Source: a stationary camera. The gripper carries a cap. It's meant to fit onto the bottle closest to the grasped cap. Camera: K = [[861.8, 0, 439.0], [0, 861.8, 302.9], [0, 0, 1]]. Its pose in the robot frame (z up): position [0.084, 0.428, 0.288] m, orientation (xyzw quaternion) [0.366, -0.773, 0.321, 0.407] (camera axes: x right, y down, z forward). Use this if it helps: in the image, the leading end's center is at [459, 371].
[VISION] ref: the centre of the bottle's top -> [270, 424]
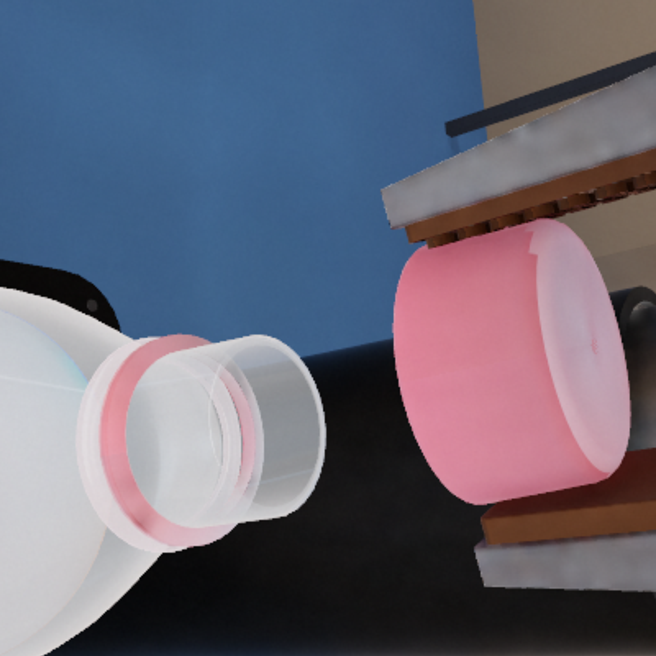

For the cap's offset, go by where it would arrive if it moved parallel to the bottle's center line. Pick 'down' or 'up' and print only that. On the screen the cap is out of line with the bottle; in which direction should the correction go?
down
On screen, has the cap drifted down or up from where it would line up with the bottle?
Up
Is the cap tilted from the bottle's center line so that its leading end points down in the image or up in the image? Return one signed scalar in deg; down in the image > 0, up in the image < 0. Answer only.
1
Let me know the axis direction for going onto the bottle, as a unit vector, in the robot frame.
[0.00, 0.00, -1.00]
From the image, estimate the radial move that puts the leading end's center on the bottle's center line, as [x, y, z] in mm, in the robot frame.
[-4.1, -1.8, 0.0]
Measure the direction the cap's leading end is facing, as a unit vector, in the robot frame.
[0.00, 0.05, -1.00]
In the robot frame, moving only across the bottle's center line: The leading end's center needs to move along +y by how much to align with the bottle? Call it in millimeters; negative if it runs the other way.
-2
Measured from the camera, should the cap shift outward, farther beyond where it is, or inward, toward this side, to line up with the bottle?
Outward
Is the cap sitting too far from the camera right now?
No
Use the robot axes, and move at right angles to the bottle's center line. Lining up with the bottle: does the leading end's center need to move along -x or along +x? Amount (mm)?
-x, 4 mm
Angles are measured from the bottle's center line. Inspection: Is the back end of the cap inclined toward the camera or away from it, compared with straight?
The back end is inclined 2° away from the camera.
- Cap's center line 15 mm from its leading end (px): [576, 347]
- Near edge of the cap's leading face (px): [395, 381]
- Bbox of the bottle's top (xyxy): [203, 334, 325, 517]
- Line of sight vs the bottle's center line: 50 deg
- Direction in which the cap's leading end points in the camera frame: [-0.88, 0.22, 0.42]
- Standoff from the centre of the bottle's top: 33 mm
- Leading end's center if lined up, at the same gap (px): [475, 389]
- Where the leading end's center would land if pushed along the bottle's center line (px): [250, 410]
